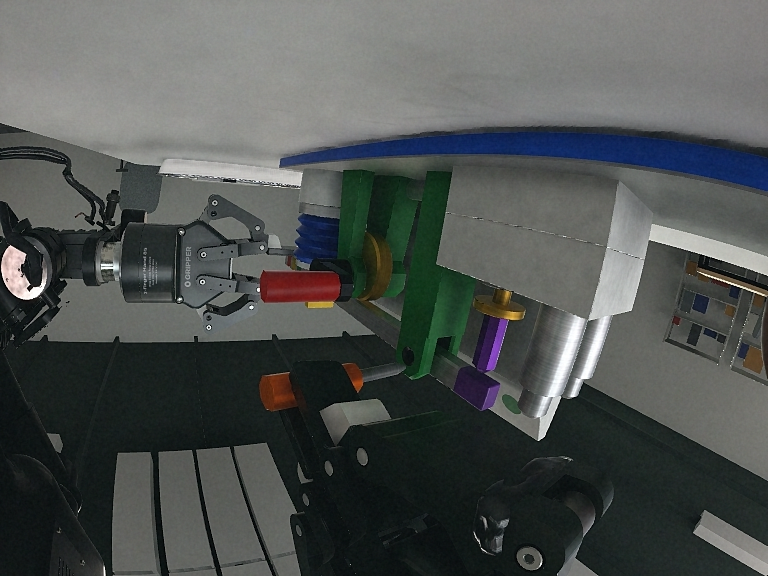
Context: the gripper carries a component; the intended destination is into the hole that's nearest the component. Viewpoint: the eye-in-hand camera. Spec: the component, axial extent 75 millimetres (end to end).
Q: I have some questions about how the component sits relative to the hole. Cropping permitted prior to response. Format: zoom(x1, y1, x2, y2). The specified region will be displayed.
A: zoom(340, 310, 440, 410)
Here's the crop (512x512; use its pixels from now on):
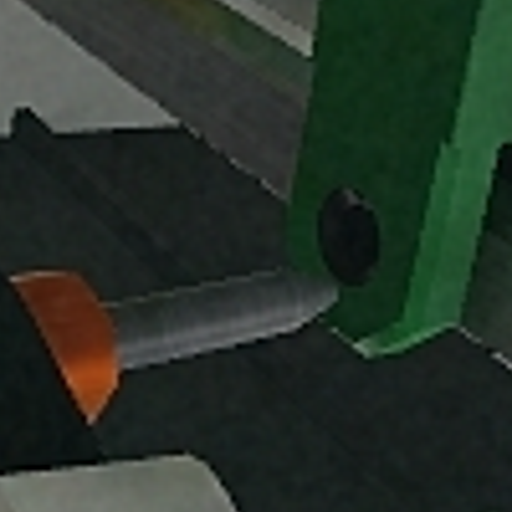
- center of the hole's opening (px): (348, 237)
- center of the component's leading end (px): (326, 290)
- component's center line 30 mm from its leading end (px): (94, 341)
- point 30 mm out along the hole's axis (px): (100, 273)
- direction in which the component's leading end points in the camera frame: [0.71, 0.01, 0.70]
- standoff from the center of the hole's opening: 7.9 mm
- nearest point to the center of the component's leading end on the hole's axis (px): (287, 246)
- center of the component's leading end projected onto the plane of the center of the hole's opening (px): (388, 280)

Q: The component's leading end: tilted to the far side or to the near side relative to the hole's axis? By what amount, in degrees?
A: far side, 9°

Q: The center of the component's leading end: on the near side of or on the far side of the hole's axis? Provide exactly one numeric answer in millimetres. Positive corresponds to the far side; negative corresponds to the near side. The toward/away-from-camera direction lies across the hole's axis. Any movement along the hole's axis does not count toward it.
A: -5.2

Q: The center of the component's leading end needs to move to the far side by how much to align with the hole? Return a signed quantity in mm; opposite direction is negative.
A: 5.2
